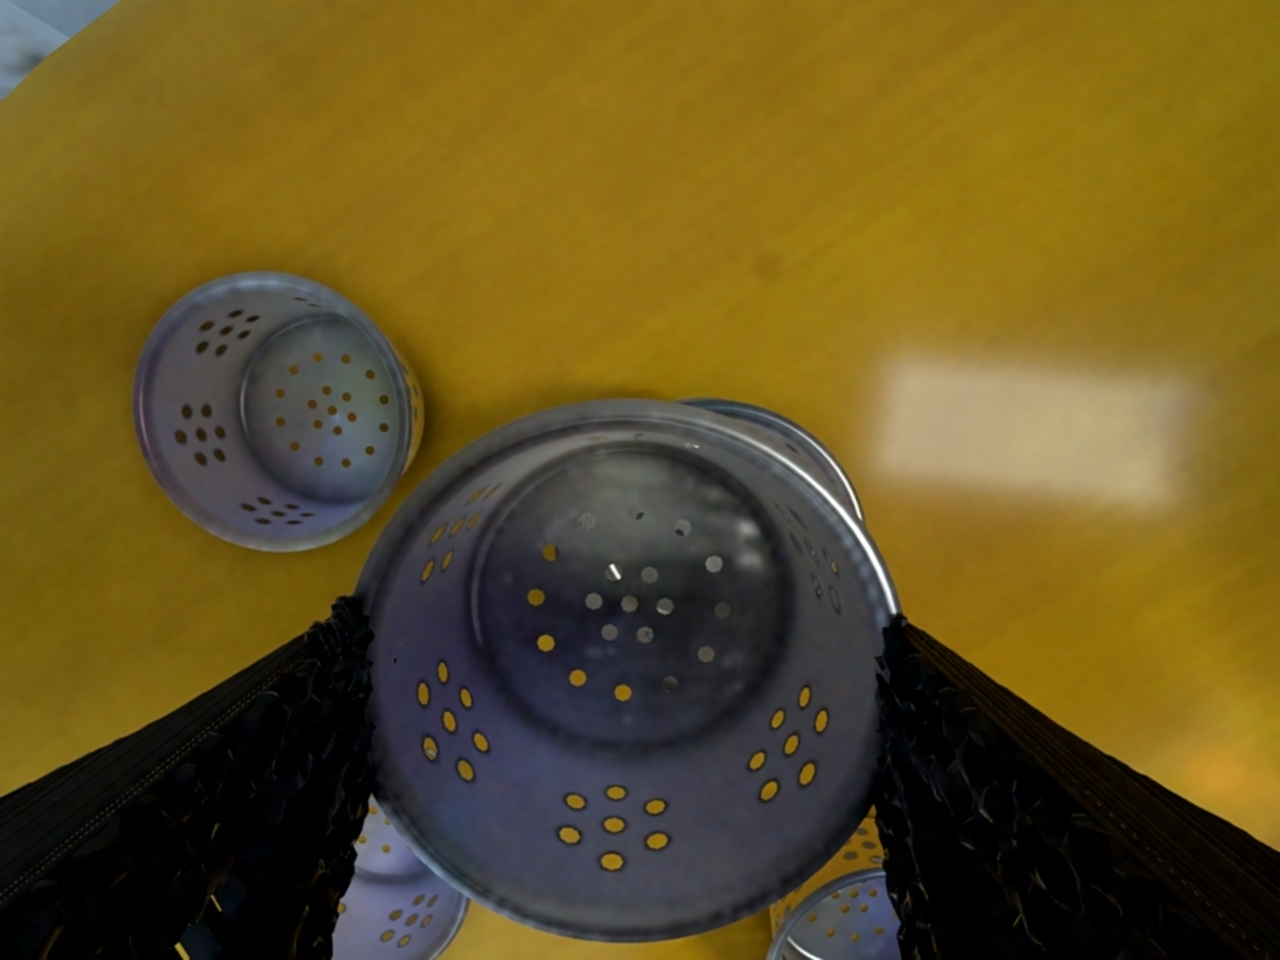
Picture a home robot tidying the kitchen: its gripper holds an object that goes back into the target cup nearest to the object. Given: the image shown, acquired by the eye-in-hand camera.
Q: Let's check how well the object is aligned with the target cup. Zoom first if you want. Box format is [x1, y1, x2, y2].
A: [190, 120, 980, 910]
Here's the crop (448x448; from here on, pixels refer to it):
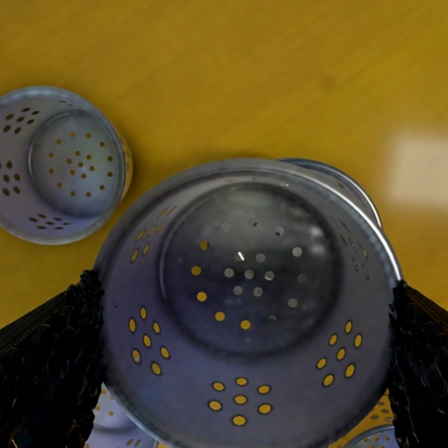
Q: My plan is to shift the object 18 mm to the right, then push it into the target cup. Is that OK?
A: Yes. It's already straight, so go ahead.
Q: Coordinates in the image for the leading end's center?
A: (249,273)
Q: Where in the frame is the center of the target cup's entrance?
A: (295,249)
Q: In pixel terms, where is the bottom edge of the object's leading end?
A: (249,360)
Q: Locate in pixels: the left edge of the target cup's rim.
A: (213,248)
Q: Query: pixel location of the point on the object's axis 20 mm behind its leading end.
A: (248,296)
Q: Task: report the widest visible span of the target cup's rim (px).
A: 164
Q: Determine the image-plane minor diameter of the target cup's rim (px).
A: 156
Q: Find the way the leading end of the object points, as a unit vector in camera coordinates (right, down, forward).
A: [0.00, -0.12, 0.99]
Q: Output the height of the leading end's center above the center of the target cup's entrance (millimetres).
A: 36
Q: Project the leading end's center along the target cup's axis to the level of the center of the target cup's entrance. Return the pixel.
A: (251,246)
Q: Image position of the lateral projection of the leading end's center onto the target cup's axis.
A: (306,277)
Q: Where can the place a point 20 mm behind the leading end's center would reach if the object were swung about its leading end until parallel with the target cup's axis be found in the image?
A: (247,297)
